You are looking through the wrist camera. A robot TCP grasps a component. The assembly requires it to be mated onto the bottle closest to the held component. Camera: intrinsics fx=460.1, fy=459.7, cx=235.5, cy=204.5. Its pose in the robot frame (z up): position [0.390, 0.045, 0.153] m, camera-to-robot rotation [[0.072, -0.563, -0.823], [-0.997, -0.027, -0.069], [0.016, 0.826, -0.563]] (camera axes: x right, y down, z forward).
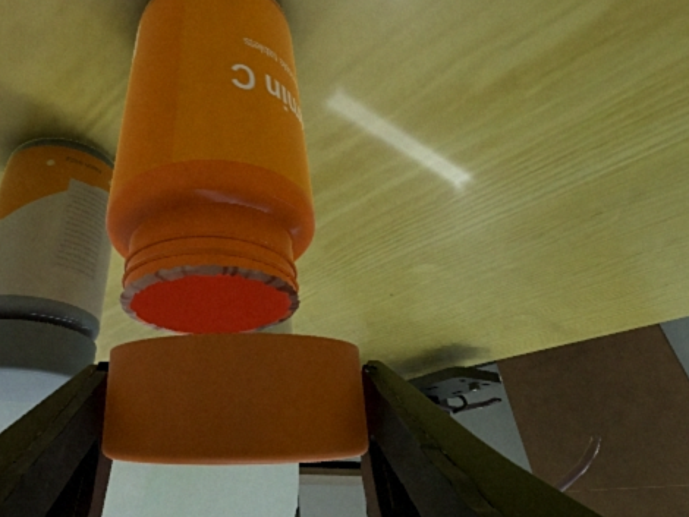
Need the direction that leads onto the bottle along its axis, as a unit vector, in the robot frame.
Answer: [0.00, 0.00, -1.00]

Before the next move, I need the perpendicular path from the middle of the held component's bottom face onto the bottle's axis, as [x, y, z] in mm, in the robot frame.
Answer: [-3.3, 5.0, 0.0]

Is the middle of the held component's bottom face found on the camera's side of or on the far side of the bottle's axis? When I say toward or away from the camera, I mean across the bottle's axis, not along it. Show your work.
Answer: Leading end at [234, 352], bottle at [210, 308]
Gap along the axis ≈ 10.7 mm
Pushed straight on, it lands at [233, 303]
Its miss has a component of 5.2 px towards the camera
Scale that way ≈ 1.71 px/mm
Offset = 5.2 / 1.71 = 3.0 mm
Answer: Camera's side

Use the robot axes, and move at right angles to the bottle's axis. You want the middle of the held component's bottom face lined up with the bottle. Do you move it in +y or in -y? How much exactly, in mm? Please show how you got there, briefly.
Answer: Move right ≈ -5.1 mm, along [0.05, -1.00, 0.00]
Move away from the camera ≈ 3.0 mm, along [-1.00, -0.05, 0.00]
y: -5.1 × -1.0 + 3.0 × -0.05 = 4.9 mm
Answer: 4.9 mm +y

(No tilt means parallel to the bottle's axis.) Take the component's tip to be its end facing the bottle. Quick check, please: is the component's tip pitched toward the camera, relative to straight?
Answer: Yes

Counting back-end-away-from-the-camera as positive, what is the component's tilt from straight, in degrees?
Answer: 10 degrees

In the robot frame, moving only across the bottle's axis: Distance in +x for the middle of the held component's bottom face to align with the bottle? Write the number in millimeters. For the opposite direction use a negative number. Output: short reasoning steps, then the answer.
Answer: Move right ≈ -5.1 mm, along [0.05, -1.00, 0.00]
Move away from the camera ≈ 3.0 mm, along [-1.00, -0.05, 0.00]
x: -5.1 × 0.05 + 3.0 × -1.0 = -3.3 mm
Answer: -3.3

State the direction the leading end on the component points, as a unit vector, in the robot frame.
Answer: [0.17, 0.01, -0.99]

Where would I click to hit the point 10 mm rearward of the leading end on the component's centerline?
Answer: [235, 404]

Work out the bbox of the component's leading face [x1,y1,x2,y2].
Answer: [110, 332, 358, 364]

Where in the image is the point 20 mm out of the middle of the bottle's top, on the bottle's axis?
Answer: [209, 403]

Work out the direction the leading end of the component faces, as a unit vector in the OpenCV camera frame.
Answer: [-0.01, -0.91, 0.42]

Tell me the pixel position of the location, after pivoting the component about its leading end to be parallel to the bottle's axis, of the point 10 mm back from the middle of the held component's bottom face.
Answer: [235, 403]

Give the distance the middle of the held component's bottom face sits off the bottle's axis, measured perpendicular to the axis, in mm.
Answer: 6.0
